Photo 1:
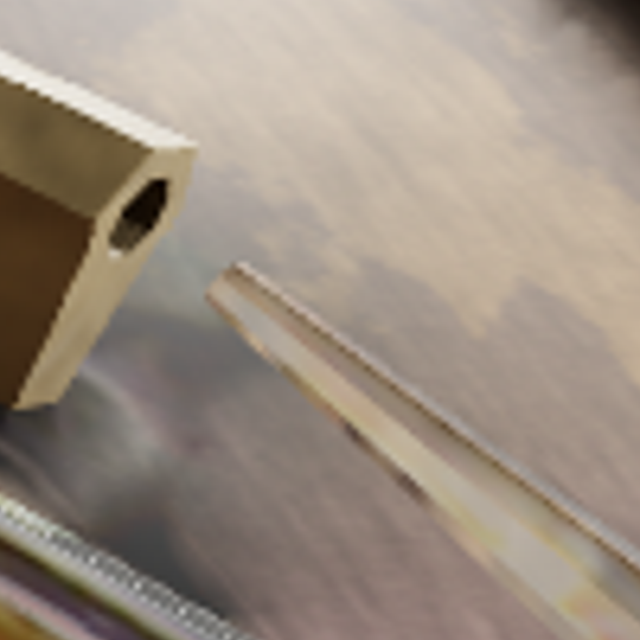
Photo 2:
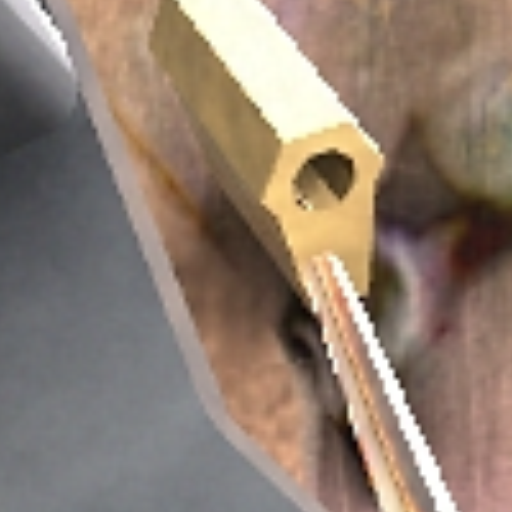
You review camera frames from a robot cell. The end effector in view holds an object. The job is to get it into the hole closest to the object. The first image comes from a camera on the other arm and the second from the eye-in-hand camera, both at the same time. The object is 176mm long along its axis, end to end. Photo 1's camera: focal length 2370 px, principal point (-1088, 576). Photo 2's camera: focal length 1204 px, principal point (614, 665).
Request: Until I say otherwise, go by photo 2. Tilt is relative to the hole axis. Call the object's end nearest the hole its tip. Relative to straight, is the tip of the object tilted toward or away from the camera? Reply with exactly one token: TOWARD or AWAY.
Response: TOWARD
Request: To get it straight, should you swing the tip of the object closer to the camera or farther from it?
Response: farther
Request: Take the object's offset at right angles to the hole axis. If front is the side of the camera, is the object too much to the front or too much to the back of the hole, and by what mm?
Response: Too much to the front, 4 mm.
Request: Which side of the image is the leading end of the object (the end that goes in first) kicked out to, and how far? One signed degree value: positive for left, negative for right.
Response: -13.1°
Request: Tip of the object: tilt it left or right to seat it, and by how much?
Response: Left by 13.1°
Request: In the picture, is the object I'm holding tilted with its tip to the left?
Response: No
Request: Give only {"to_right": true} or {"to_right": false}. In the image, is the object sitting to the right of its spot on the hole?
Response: {"to_right": false}
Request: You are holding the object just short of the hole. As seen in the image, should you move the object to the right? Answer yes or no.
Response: Yes
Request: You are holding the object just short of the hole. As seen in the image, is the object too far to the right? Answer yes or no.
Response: No
